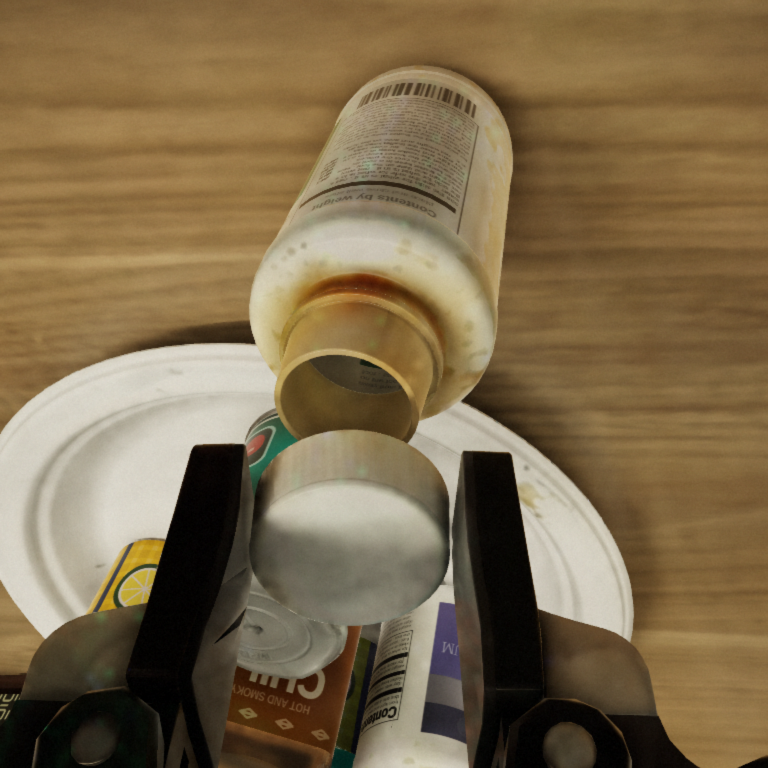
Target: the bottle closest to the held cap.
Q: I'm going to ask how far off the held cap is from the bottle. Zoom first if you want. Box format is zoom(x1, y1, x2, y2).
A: zoom(200, 300, 600, 700)
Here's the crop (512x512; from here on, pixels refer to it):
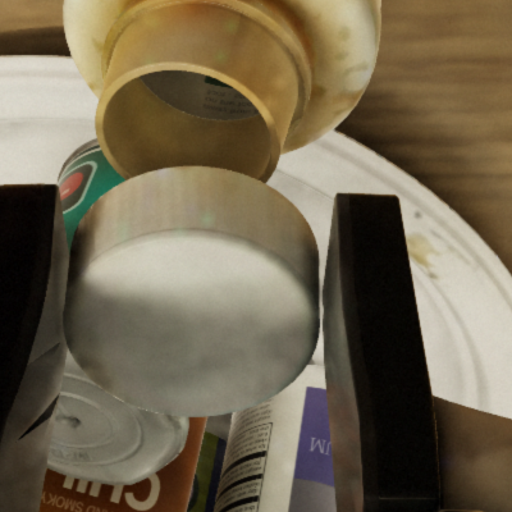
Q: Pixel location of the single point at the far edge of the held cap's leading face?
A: (171, 348)
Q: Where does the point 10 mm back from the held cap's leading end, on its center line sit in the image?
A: (192, 325)
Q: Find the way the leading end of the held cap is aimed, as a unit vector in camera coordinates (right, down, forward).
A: [0.00, -0.54, 0.84]
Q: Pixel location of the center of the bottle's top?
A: (186, 139)
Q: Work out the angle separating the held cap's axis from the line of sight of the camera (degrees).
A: 41°
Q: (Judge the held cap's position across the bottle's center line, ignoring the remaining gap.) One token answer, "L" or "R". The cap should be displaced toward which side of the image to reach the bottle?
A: L
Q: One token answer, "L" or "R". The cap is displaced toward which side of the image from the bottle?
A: R
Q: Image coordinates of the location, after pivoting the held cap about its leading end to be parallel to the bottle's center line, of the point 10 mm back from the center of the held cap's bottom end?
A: (176, 330)
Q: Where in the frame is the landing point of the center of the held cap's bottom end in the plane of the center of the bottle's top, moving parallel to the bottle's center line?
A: (214, 189)
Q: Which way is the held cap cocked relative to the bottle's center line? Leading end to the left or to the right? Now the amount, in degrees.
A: left, 8°
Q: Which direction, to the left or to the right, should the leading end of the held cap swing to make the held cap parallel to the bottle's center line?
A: right
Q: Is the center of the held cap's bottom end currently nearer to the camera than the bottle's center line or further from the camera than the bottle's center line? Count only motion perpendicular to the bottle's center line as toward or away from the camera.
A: further
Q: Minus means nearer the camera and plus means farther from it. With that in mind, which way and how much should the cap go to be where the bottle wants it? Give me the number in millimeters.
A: -6.5 mm
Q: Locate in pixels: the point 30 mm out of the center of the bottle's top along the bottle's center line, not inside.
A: (124, 339)
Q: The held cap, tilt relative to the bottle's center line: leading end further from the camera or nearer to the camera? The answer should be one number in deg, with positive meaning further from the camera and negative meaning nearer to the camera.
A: 8
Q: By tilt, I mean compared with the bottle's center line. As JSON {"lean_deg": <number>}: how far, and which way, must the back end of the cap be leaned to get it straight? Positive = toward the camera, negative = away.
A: {"lean_deg": -8}
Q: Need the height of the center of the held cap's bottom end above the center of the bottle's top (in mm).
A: 12.2 mm
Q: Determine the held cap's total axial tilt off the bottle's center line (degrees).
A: 11°
